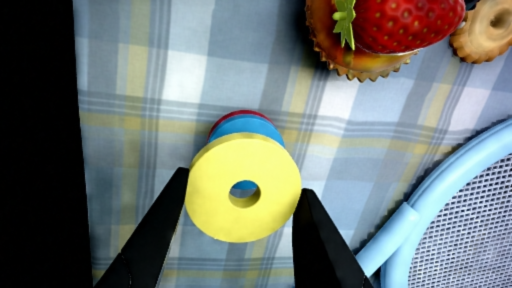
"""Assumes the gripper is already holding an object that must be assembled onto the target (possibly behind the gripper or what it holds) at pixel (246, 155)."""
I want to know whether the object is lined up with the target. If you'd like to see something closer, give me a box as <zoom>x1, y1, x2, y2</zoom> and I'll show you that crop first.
<zoom>80, 18, 350, 288</zoom>
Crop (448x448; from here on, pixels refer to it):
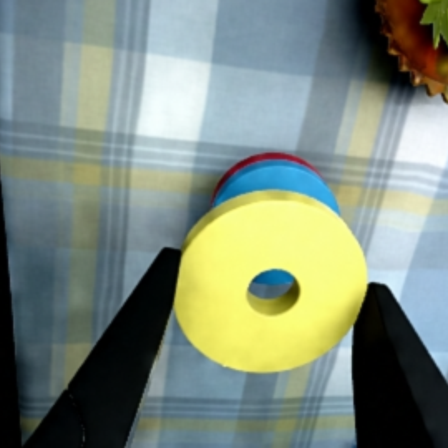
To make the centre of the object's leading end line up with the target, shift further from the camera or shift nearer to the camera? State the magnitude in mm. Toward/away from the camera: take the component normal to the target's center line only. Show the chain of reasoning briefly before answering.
Leading end at (269, 276), target at (276, 228)
Gap along the axis ≈ 44.0 mm
Pushed straight on, it lands at (256, 206)
Its miss has a component of 25.9 px nearer to the camera
Scale that way ≈ 2.77 px/mm
Offset = 25.9 / 2.77 = 9.4 mm
=> Further, 9.4 mm
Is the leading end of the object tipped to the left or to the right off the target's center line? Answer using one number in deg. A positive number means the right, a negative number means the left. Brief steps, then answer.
Leading end at (269, 276)
10 mm back along its center line: (274, 298)
If it were straight, that would be at (273, 300)
The difference has a component of 1.6 px to the right
At about 4.58 px/mm, that's 1.6 / 4.58 = 0.3 mm
Its tail end leans asin(0.3 / 10) = 2° that way, so its leading end points to the left
=> -2
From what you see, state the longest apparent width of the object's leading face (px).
185 px
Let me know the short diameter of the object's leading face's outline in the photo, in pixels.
161 px
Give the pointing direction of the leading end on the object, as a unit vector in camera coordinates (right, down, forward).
[-0.17, -0.35, 0.92]
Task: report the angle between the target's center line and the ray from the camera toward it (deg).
26 degrees
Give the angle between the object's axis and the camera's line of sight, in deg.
30 degrees
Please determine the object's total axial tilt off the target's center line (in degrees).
3 degrees
